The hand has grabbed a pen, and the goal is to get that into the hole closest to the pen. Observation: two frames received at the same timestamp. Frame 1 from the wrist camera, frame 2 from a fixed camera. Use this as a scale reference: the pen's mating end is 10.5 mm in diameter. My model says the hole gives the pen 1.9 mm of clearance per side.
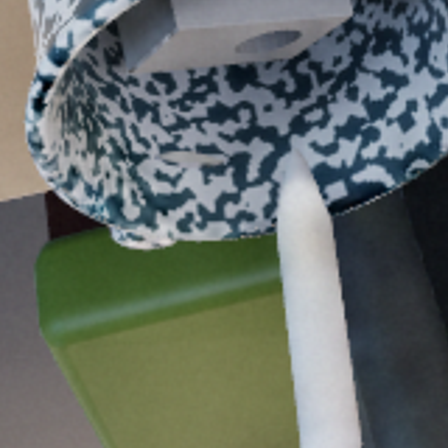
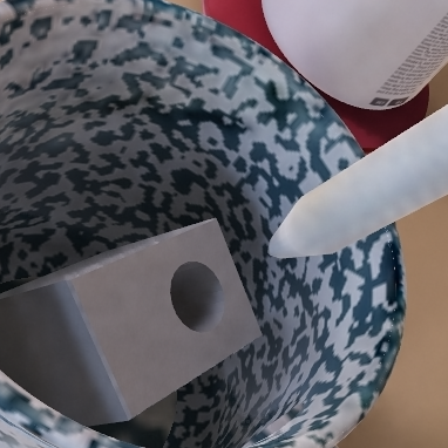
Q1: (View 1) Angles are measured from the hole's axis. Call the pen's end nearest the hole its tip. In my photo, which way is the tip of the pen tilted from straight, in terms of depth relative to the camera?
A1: Away from the camera
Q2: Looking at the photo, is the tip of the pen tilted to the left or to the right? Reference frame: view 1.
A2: To the right.
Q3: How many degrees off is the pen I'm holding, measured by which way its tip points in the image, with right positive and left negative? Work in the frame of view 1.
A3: 6°
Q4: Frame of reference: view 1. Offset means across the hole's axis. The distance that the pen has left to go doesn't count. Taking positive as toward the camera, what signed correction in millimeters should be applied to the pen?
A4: -6.3 mm
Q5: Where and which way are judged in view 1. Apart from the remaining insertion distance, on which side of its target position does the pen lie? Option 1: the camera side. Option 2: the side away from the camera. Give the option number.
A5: 1
